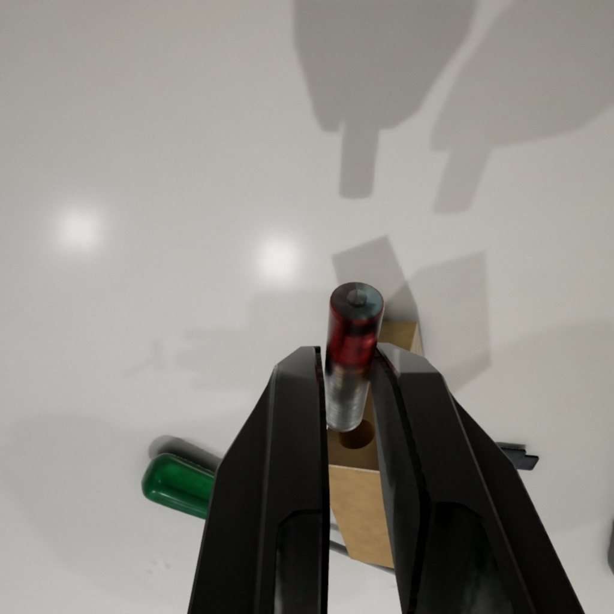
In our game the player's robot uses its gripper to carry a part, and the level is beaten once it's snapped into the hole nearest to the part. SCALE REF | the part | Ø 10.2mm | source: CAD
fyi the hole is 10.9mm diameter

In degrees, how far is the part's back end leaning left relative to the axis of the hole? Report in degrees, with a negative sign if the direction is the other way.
-12.0
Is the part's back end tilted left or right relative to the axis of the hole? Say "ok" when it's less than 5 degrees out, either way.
Right
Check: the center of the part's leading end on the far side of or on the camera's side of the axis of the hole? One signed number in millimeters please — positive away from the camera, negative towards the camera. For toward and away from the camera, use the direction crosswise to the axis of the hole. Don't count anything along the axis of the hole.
-8
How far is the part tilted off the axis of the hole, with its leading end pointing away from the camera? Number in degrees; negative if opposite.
17.2
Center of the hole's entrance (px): x=355, y=433
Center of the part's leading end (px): x=341, y=414
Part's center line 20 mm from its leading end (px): x=347, y=370
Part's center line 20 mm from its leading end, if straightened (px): x=323, y=355
